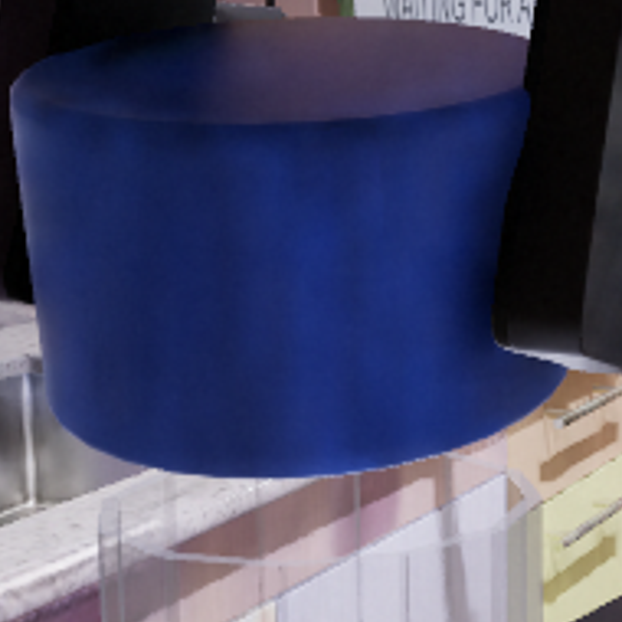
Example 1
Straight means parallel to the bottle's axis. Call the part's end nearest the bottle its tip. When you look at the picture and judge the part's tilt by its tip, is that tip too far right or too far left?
The tip is too far right.
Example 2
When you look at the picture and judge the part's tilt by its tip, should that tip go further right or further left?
The tip should go further left.
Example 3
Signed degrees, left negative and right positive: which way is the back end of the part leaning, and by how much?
-3°
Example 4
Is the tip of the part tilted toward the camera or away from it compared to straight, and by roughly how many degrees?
Away from the camera, 11°
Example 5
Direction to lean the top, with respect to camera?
Away from the camera.
